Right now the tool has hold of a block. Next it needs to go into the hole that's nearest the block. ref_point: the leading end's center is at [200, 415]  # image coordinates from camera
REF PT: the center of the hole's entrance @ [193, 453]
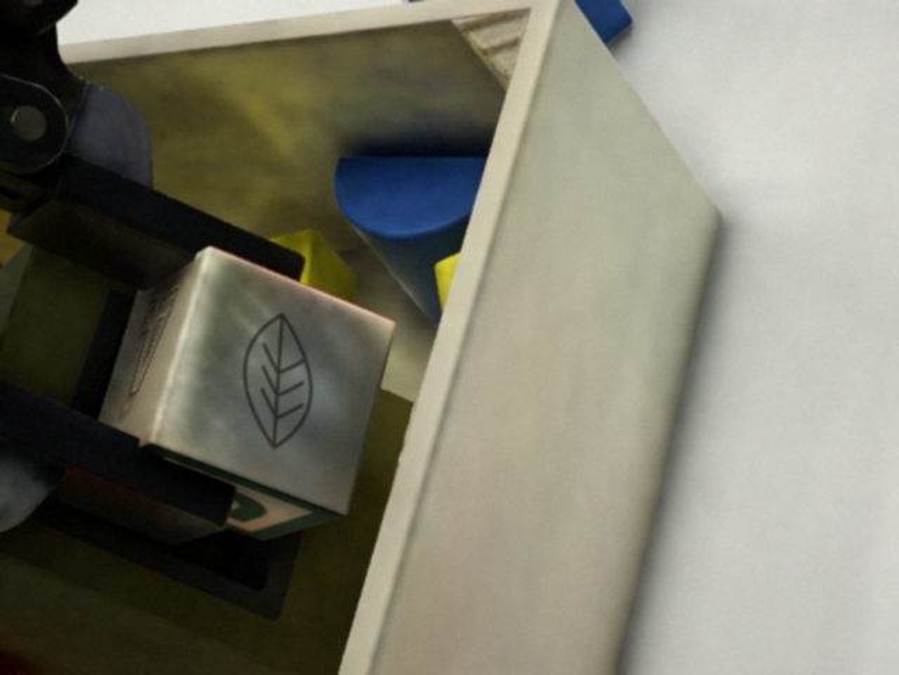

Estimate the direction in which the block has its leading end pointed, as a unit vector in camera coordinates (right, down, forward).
[-0.46, 0.19, 0.87]
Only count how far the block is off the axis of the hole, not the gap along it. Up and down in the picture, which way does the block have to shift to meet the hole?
Down
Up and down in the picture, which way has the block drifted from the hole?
Up
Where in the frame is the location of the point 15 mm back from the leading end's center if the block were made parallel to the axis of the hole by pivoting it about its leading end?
[241, 383]
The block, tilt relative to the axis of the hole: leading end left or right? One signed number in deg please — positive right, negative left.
0
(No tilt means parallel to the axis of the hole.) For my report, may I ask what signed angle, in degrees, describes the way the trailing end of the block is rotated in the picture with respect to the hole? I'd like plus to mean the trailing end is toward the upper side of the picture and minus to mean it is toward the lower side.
-9°
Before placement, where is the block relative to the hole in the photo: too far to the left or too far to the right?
It's too far to the left.
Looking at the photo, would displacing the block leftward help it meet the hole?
No
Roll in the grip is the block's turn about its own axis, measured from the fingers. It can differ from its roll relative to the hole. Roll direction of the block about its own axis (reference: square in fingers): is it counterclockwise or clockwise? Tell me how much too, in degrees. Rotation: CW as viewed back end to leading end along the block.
1° counterclockwise
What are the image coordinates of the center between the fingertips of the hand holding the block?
[243, 403]
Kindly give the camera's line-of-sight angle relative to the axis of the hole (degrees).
29
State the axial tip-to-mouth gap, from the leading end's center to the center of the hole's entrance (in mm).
6.6
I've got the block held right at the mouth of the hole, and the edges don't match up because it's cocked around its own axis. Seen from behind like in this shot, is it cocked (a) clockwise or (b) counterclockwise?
b
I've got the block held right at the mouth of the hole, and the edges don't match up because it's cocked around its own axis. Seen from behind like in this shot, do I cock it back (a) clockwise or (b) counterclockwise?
a
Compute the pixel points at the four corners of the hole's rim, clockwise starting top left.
[124, 315], [316, 403], [262, 593], [60, 507]
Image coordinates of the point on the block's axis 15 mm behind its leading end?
[239, 398]
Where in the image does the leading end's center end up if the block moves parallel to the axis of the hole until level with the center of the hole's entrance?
[182, 429]
